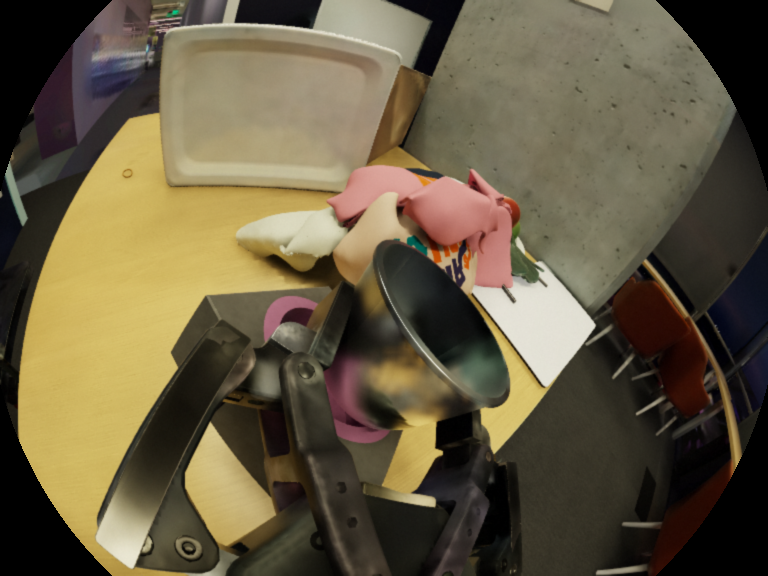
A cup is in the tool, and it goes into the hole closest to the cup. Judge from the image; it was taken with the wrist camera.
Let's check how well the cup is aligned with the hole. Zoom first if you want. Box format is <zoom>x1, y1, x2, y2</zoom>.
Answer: <zoom>270, 280, 550, 560</zoom>
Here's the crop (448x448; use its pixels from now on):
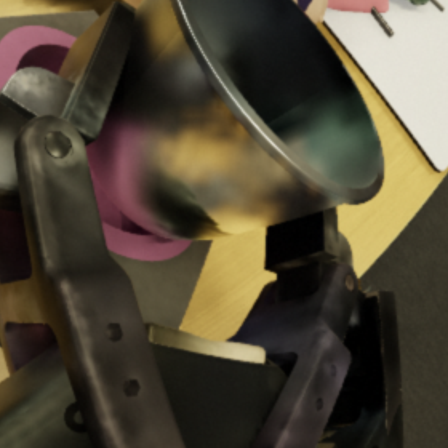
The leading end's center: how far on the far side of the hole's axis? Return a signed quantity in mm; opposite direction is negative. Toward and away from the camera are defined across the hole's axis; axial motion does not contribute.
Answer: -1.1
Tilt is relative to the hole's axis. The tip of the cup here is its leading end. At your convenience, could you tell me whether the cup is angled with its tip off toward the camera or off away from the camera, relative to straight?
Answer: Away
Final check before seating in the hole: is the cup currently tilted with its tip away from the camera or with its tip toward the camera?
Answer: It is tilted with its tip 13° away from the camera.
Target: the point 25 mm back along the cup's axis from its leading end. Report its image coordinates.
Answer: (216, 112)
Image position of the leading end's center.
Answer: (158, 154)
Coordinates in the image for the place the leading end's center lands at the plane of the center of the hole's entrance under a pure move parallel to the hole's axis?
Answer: (134, 171)
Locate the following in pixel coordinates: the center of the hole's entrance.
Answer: (107, 133)
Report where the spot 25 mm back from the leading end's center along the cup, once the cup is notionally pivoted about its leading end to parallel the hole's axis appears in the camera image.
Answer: (222, 106)
